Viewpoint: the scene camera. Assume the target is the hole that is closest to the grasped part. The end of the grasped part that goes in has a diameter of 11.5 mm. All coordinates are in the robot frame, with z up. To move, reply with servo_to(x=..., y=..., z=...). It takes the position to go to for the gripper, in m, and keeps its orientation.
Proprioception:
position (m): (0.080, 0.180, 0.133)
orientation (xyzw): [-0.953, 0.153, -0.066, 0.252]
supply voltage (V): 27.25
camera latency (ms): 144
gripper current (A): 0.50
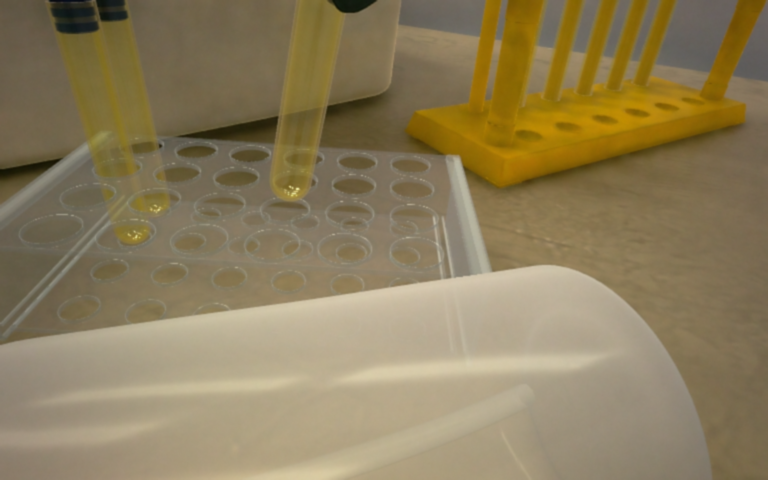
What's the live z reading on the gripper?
0.133 m

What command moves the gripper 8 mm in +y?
servo_to(x=0.080, y=0.188, z=0.133)
